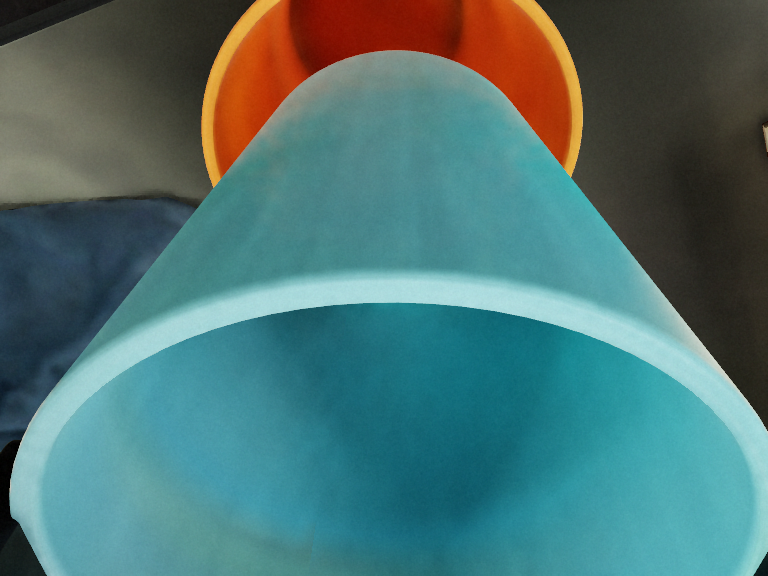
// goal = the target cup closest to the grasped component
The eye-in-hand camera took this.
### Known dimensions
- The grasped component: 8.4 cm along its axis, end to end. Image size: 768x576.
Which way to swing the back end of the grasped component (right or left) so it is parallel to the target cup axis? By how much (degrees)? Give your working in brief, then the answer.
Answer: Leading end at x=396, y=185
50 mm back along its center line: x=394, y=356
If it were straight, that would be at x=418, y=362
The difference has a component of 22.9 px left
At about 6.9 px/mm, that's 22.9 / 6.9 = 3.3 mm
Its back end leans asin(3.3 / 50) = 4° that way, so its leading end points right
Answer: Right, 4°
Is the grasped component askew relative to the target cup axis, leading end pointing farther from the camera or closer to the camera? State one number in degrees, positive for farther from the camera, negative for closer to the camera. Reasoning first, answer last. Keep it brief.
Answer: Leading end at x=396, y=185
50 mm back along its center line: x=394, y=356
If it were straight, that would be at x=418, y=362
The difference has a component of 8.7 px closer to the camera
At about 4.9 px/mm, that's 8.7 / 4.9 = 1.8 mm
Its back end leans asin(1.8 / 50) = 2° that way, so its leading end points farther from the camera
Answer: 2
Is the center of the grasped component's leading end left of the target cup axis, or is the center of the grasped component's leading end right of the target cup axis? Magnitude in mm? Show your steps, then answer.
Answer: Leading end at x=396, y=185, target cup at x=394, y=151
Gap along the axis ≈ 8.9 mm
Pushed straight in, it lands at x=393, y=163
Its miss has a component of 2.8 px left
Scale that way ≈ 4.78 px/mm
Offset = 2.8 / 4.78 = 0.6 mm
Answer: Left, 0.6 mm
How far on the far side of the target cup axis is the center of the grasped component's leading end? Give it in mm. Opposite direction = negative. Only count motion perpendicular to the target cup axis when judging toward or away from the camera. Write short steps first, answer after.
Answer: Leading end at x=396, y=185, target cup at x=394, y=151
Gap along the axis ≈ 8.9 mm
Pushed straight in, it lands at x=393, y=163
Its miss has a component of 12.1 px farther from the camera
Scale that way ≈ 4.25 px/mm
Offset = 12.1 / 4.25 = 2.8 mm
Answer: 2.8
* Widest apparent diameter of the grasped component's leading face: 277 px
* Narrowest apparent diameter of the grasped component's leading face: 245 px
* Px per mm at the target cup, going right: 4.8
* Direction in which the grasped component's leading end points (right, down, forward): [0.02, -0.61, 0.79]
